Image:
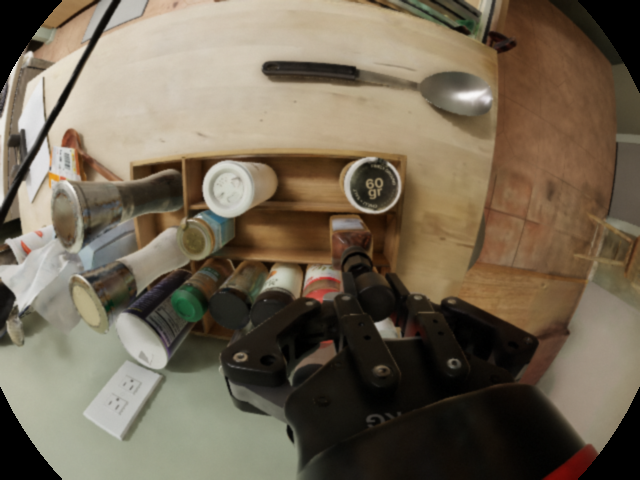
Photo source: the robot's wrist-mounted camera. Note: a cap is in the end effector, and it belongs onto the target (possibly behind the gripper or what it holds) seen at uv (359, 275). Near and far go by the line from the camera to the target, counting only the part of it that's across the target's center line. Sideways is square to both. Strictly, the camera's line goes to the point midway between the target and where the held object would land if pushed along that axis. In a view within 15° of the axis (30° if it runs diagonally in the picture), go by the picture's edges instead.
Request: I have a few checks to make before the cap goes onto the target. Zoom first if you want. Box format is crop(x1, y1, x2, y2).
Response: crop(300, 240, 400, 340)
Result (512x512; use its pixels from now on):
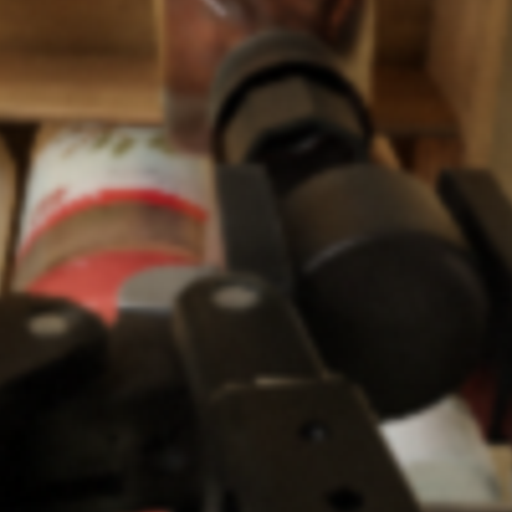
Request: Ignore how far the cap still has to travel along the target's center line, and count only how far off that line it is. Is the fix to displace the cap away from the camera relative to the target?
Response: No
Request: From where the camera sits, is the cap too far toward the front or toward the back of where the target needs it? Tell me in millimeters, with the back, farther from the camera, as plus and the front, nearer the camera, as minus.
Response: +2 mm
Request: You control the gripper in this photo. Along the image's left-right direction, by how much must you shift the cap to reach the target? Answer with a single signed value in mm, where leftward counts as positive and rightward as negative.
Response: +4 mm
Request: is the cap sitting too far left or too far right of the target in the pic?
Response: too far right
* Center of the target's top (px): [304, 182]
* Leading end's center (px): [356, 254]
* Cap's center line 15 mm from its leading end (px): [377, 312]
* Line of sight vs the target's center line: 26°
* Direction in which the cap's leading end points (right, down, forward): [0.02, -0.27, 0.96]
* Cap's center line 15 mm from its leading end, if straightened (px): [376, 313]
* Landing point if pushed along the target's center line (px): [331, 185]
